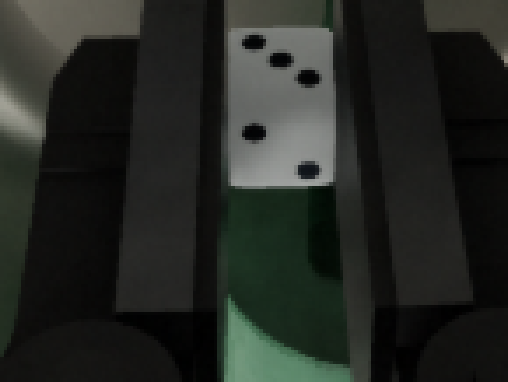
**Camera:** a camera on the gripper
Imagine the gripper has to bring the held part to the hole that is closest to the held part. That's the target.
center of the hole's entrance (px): [371, 225]
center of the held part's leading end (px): [280, 151]
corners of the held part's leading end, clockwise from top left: [221, 110], [337, 108], [342, 194], [219, 197]
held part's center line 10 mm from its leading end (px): [280, 70]
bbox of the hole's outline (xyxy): [306, 174, 439, 280]
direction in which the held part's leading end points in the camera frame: [-0.03, 0.83, 0.55]
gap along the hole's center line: 14.1 mm
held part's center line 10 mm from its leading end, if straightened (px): [280, 75]
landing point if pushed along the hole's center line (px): [280, 247]
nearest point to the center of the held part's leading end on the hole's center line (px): [376, 129]
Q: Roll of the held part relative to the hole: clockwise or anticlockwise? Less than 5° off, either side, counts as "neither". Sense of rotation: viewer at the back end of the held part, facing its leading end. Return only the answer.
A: neither
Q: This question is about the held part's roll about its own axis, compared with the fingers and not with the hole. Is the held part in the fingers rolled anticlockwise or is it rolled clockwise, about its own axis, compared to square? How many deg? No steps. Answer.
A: clockwise, 1°
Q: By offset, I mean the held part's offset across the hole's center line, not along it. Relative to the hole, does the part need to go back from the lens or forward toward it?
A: Back from the lens, 2.9 mm.
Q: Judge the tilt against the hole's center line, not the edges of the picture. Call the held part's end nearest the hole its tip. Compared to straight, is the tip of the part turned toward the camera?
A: Yes
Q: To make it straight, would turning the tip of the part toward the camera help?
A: No
